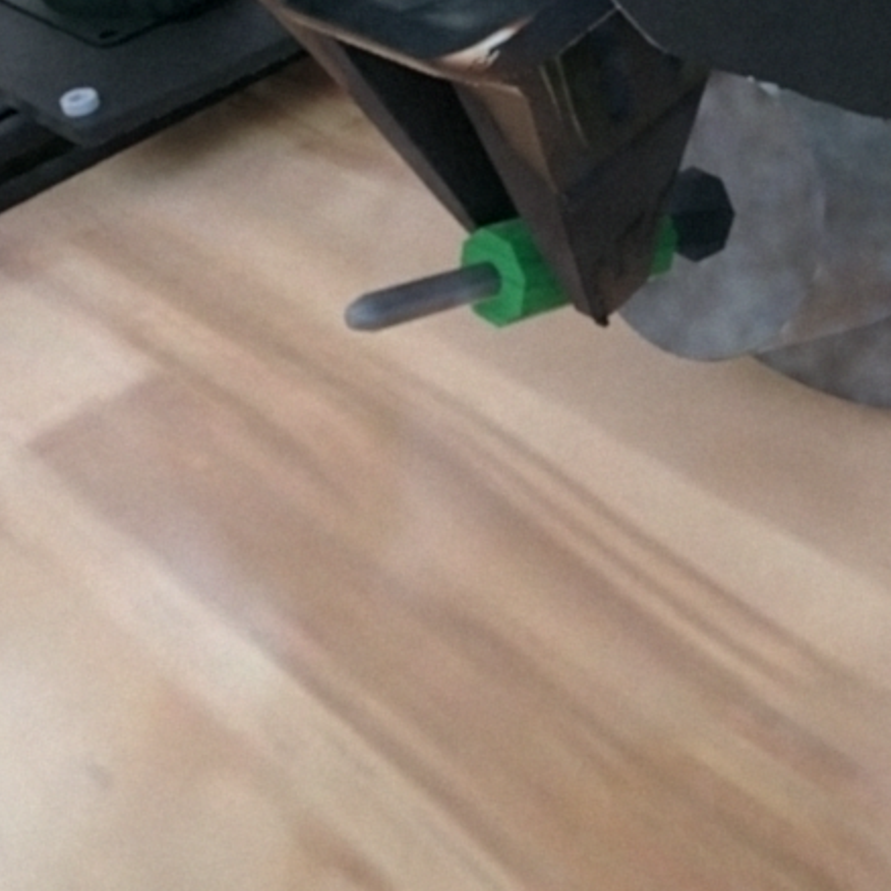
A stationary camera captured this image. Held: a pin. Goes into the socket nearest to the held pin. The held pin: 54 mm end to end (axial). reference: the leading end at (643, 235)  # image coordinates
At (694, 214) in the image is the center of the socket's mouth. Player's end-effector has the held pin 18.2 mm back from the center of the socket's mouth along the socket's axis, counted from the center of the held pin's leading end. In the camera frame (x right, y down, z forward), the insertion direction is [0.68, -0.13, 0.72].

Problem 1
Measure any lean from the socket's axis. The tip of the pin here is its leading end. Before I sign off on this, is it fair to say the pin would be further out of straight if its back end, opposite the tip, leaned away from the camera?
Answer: Yes

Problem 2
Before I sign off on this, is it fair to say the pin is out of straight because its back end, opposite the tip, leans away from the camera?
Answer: Yes

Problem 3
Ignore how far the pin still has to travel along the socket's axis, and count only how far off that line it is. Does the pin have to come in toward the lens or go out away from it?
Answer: out

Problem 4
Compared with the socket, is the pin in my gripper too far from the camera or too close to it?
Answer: It's too close to the camera.

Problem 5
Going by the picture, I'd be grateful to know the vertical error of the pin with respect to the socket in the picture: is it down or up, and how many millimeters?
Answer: Down, 2.2 mm
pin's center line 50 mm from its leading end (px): (375, 311)
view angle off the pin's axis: 44 degrees
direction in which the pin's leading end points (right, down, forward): [0.73, -0.24, 0.64]
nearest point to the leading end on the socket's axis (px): (624, 223)
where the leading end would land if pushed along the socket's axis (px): (713, 226)
